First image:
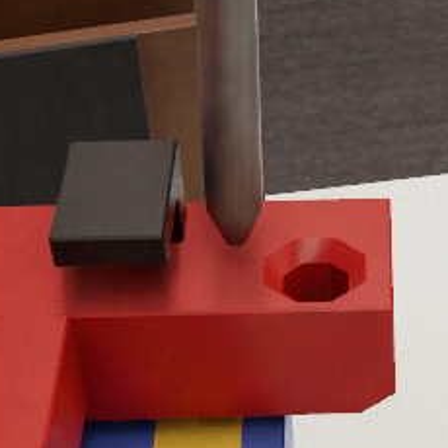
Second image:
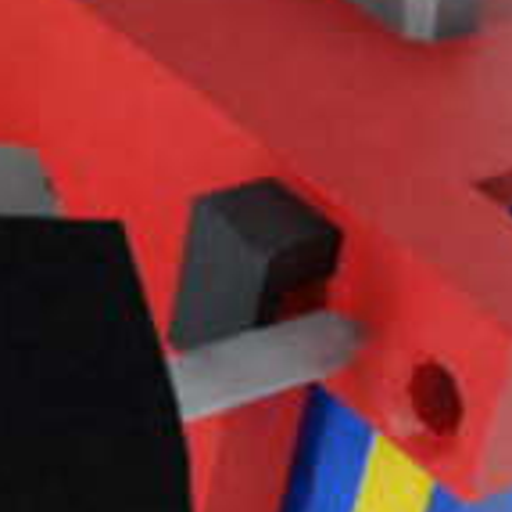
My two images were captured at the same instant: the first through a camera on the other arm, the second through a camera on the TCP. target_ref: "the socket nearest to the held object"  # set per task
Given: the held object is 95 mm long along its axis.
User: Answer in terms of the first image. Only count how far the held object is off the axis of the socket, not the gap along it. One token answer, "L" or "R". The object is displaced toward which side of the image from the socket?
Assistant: L
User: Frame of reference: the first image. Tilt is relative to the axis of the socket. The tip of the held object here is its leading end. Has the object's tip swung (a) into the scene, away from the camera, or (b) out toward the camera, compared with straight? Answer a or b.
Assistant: b
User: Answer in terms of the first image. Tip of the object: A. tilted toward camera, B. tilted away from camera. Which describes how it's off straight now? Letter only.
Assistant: A
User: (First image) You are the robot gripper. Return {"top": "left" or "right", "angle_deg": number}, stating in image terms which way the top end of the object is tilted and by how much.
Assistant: {"top": "right", "angle_deg": 3}
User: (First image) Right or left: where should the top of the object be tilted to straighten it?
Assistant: left
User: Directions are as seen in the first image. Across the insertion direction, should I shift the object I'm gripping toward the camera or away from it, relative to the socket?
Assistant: I should shift it toward the camera.
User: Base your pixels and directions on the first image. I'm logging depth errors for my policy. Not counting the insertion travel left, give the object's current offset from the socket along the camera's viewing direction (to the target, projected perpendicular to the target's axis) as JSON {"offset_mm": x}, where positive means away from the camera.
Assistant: {"offset_mm": 4.2}
